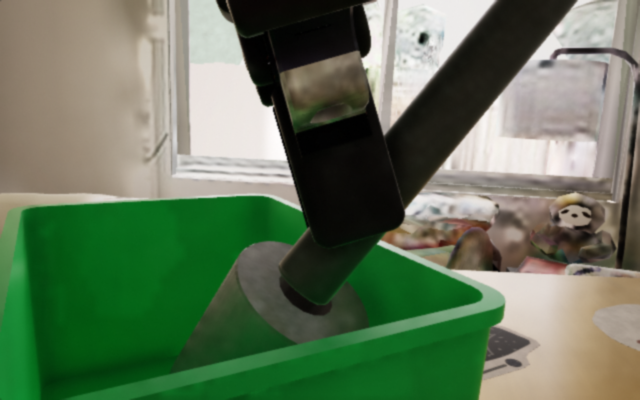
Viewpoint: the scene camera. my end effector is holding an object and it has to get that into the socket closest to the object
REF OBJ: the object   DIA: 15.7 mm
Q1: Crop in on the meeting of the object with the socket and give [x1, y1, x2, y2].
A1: [170, 30, 540, 400]
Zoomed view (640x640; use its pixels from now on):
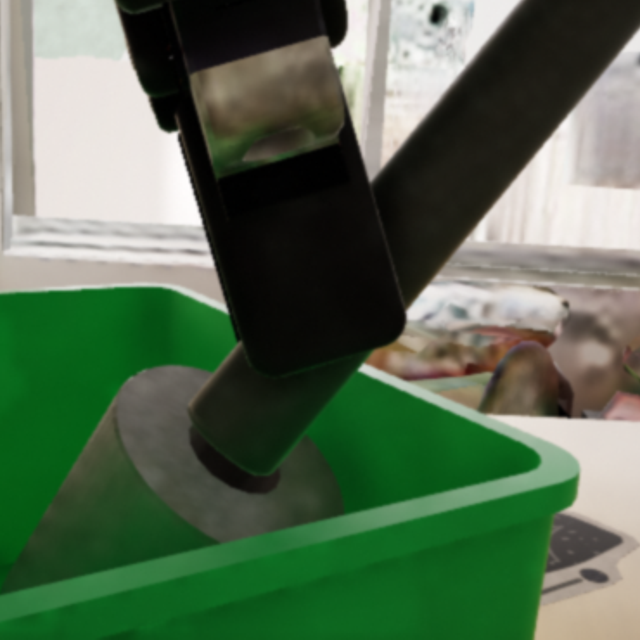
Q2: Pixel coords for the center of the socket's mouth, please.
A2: [235, 453]
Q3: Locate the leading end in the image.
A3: [224, 444]
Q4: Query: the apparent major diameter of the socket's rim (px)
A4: 104 px
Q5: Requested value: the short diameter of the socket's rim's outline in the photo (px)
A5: 57 px
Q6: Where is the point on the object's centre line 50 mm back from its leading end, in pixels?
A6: [443, 179]
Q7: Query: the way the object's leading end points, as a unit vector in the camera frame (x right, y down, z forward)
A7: [-0.63, 0.77, 0.02]
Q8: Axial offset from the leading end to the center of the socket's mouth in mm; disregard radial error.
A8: 6.7 mm
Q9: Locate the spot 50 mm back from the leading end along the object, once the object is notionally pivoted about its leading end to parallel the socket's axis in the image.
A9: [424, 159]
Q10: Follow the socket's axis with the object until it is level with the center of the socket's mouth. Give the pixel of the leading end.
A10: [202, 476]
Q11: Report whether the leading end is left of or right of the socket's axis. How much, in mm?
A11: left, 2.1 mm
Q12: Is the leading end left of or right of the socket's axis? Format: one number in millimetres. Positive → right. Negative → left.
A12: -2.1
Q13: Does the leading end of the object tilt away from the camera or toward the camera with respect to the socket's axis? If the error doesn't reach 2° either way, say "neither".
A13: toward
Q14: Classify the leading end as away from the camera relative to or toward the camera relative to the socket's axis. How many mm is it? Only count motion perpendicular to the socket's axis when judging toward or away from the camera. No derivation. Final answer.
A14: toward, 10.1 mm
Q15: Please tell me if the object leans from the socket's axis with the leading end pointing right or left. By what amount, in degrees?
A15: left, 4°
